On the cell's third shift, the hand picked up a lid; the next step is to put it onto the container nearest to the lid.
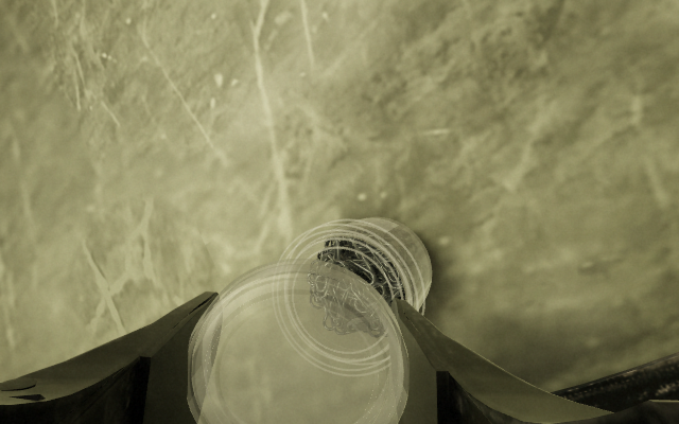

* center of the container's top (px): (340, 301)
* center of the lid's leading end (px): (300, 357)
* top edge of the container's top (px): (340, 237)
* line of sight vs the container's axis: 27°
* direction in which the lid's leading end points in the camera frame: [-0.01, -0.16, 0.99]
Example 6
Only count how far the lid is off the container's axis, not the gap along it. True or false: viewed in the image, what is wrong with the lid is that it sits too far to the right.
True
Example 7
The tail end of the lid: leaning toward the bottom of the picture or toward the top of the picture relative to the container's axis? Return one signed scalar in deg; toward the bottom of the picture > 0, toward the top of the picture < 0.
3
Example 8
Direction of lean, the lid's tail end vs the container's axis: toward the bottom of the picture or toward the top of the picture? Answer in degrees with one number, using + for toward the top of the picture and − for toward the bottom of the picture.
-3
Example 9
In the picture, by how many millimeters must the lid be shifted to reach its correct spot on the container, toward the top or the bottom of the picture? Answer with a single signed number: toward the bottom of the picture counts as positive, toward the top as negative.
-3.4 mm
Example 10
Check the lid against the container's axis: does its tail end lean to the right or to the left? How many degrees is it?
right, 21°
